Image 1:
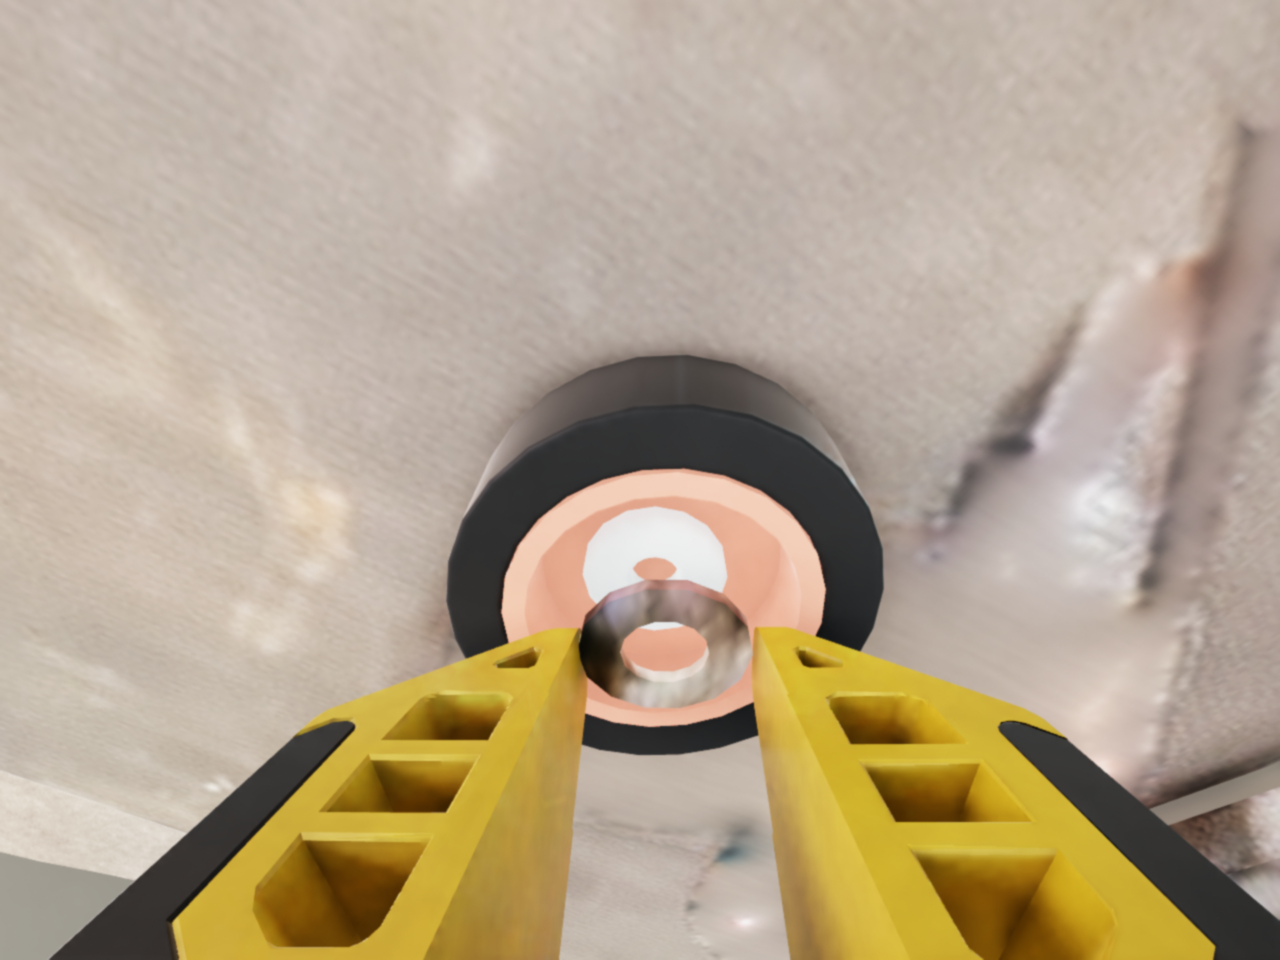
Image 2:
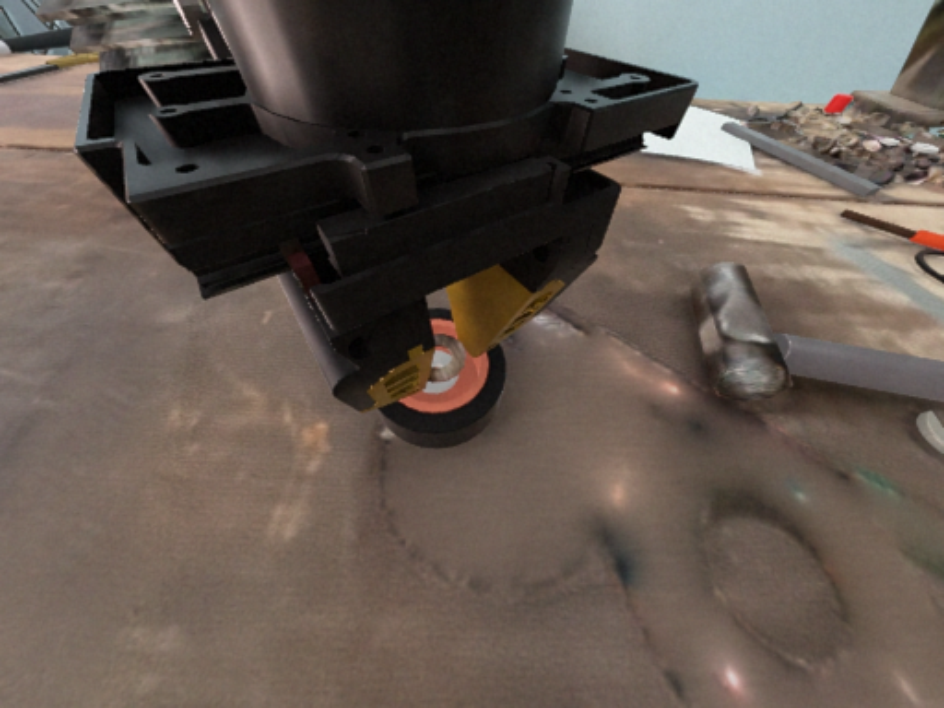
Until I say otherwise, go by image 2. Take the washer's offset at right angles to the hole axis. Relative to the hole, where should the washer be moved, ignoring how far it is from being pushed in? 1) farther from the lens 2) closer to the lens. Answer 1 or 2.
1
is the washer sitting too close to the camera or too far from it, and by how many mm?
too close to the camera, 1.4 mm
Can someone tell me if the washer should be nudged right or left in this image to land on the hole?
It should be nudged left.
